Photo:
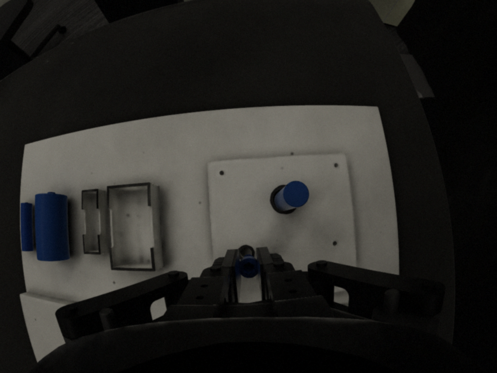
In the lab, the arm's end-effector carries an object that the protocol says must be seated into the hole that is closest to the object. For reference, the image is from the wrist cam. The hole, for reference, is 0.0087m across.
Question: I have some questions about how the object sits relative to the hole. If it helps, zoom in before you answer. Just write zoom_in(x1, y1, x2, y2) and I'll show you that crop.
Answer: zoom_in(200, 200, 300, 300)
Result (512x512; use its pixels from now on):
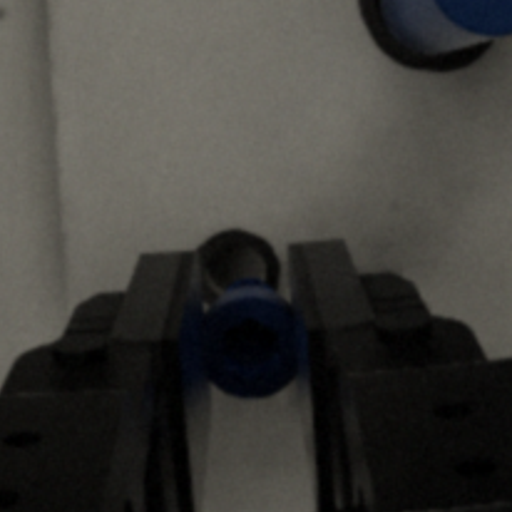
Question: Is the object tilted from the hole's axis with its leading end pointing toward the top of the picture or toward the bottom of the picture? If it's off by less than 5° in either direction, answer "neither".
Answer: neither
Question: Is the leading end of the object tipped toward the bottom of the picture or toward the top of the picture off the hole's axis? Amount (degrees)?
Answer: Up, 1°
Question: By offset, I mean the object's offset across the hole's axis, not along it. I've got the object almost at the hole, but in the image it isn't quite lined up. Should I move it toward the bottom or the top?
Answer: top
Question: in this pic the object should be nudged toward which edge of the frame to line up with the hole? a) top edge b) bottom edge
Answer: a
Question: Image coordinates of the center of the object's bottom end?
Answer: (250, 305)
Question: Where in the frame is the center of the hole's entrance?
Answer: (235, 272)
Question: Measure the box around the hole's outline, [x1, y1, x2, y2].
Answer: [205, 242, 266, 301]
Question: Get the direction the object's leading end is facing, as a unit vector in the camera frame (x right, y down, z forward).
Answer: [0.00, 0.12, 0.99]
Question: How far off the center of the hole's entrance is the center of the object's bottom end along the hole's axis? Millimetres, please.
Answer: Hard to tell from nearly end-on: probably 0 to 18 mm. A look from the side would settle it.
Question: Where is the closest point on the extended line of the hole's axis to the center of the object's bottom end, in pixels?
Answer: (235, 281)
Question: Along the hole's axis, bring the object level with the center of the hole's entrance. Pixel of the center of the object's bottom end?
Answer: (249, 295)
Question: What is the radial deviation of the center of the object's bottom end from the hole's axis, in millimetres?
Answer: 3.9 mm
